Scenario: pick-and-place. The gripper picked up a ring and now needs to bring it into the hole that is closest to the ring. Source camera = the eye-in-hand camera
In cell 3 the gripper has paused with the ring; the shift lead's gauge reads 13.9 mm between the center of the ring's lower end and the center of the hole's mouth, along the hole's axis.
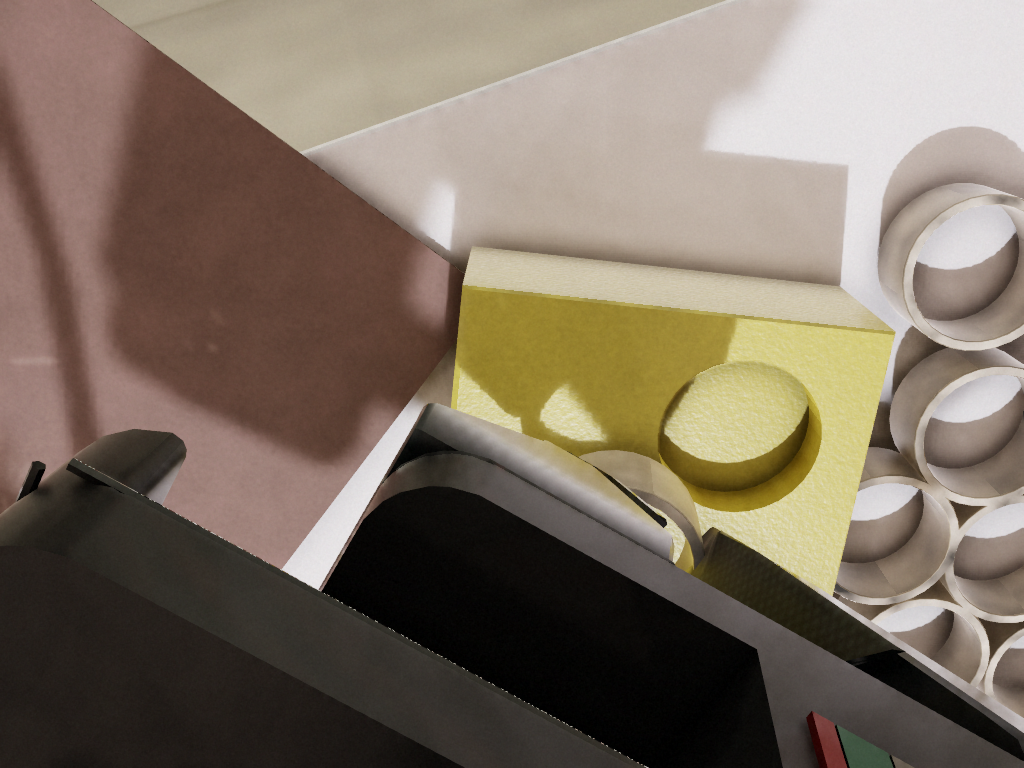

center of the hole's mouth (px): [739, 438]
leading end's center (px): [612, 528]
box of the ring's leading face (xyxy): [528, 450, 698, 603]
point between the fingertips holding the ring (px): [615, 537]
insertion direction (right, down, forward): [0.01, -0.33, 0.95]
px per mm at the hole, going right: 6.3
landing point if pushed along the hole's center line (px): [606, 489]

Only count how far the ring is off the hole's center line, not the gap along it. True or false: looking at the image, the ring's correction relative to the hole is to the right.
True

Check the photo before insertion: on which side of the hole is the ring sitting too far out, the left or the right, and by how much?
The left, 23.0 mm

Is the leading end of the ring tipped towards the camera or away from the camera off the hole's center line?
away

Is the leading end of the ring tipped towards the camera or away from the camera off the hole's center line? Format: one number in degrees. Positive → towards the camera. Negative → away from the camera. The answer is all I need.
-2

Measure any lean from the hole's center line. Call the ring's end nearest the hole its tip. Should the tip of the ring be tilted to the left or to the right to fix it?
The tip should be tilted to the left.

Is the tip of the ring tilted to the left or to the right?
The tip is tilted to the right.

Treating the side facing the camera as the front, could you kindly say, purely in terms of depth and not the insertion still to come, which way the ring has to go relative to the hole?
Toward the front

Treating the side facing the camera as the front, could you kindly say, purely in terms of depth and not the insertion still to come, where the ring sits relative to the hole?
Behind it
